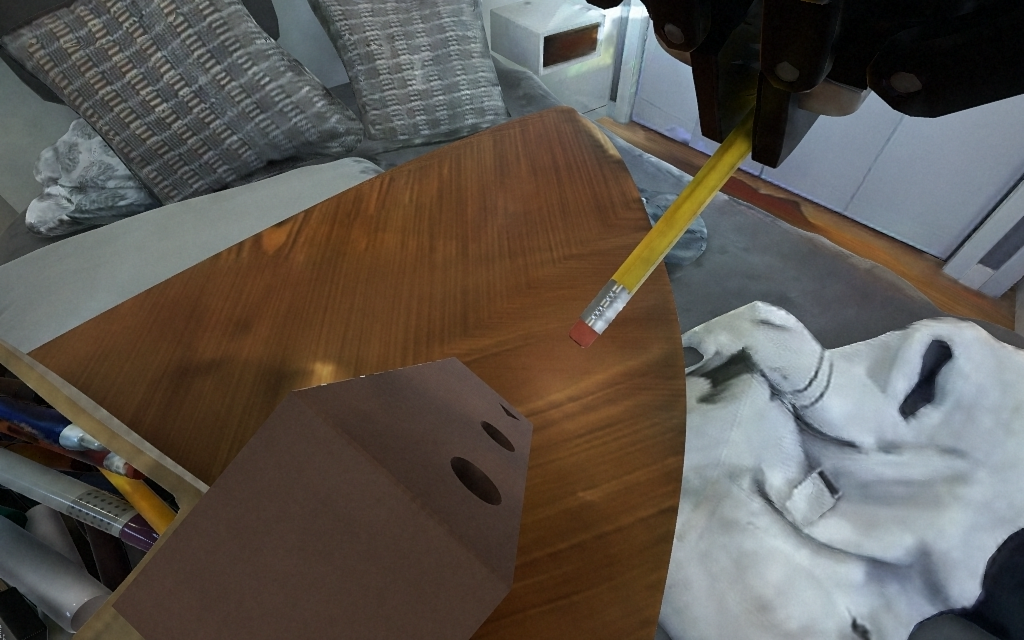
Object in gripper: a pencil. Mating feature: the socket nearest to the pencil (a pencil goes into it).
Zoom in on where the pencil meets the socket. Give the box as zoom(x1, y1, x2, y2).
zoom(410, 270, 710, 570)
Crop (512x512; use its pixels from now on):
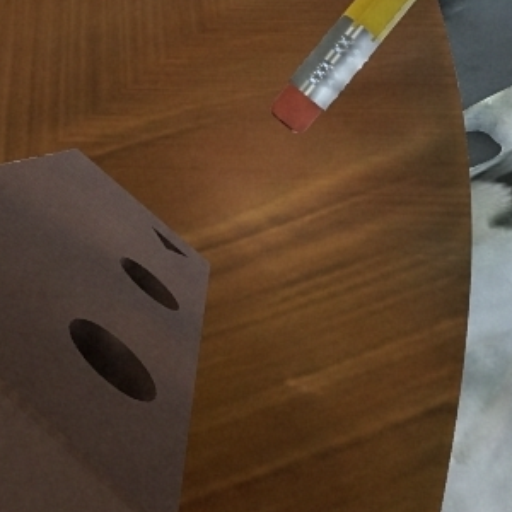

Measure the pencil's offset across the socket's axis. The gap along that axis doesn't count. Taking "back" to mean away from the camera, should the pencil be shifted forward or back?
back

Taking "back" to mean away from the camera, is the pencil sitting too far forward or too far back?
too far forward

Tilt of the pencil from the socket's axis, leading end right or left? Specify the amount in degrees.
Right, 1 degree

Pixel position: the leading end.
(282, 124)

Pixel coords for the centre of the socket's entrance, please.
(149, 283)

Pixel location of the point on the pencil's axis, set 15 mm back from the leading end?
(344, 49)

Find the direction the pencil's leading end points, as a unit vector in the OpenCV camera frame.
[-0.63, 0.77, 0.02]

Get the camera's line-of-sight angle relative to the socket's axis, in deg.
77 degrees

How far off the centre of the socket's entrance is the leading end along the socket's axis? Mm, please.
34 mm

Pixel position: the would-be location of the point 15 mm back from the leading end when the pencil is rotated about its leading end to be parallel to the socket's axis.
(345, 50)

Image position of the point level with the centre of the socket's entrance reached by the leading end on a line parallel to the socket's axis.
(143, 289)
